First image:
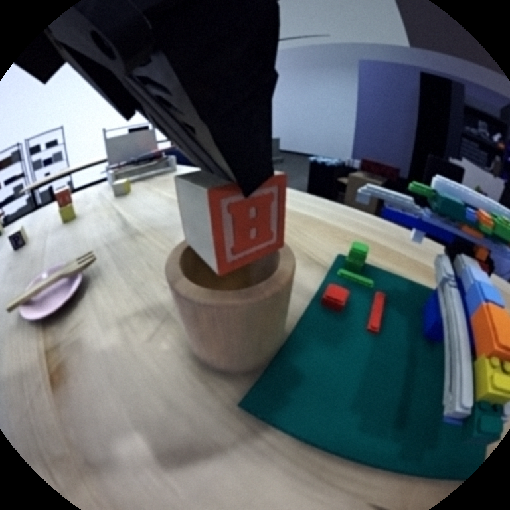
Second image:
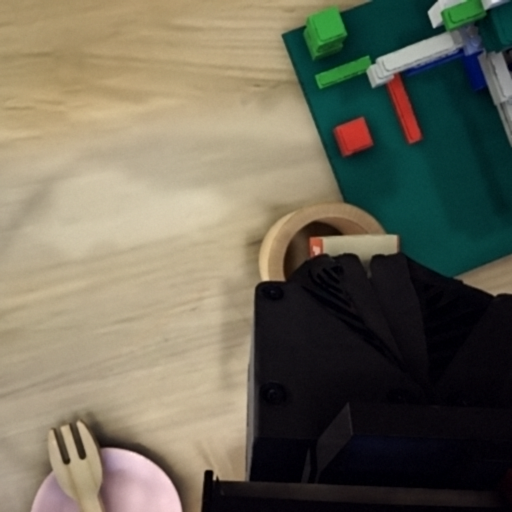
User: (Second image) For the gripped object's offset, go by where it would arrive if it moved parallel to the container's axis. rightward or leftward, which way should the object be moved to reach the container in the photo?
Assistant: leftward

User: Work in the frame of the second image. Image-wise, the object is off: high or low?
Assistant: Low

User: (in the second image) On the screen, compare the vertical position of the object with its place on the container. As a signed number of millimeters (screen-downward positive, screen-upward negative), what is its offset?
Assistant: +1 mm

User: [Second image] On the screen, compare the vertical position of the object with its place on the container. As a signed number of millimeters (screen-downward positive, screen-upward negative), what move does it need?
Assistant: -1 mm
